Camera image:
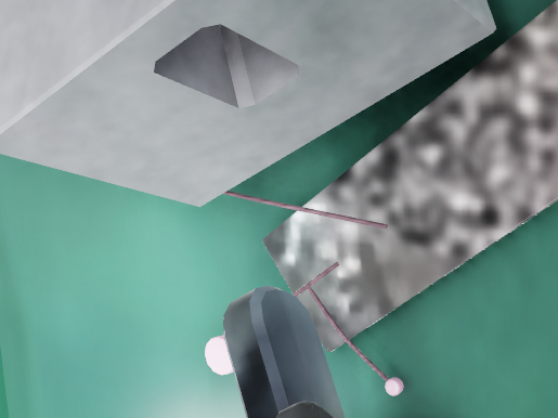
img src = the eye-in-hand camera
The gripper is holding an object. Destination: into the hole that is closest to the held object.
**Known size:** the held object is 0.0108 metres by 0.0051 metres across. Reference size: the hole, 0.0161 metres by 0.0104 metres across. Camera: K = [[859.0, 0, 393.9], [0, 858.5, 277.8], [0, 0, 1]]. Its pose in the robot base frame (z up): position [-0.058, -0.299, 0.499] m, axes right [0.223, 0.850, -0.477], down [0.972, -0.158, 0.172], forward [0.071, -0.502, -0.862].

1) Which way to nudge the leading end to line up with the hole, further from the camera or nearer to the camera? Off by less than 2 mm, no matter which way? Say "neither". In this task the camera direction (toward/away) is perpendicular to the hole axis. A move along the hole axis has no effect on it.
neither

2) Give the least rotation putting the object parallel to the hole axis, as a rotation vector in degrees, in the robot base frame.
[1, -1, -3]

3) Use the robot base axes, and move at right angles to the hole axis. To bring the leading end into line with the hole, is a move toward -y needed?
No

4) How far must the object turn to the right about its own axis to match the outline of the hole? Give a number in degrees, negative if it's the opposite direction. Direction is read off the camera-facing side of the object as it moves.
-3

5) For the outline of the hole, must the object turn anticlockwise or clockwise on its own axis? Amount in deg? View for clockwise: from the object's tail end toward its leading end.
Anticlockwise, 3°

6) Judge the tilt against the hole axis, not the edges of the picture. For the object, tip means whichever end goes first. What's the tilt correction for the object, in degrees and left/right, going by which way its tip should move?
4° right

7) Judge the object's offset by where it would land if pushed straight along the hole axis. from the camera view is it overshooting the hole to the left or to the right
to the left

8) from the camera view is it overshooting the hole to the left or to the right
to the left

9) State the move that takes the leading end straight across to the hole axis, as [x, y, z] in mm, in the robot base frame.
[0.0, 1.9, -1.5]
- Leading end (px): (259, 293)
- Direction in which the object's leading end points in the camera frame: [-0.32, -0.89, 0.31]
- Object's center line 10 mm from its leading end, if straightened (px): (280, 384)
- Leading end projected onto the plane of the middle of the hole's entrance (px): (209, 73)
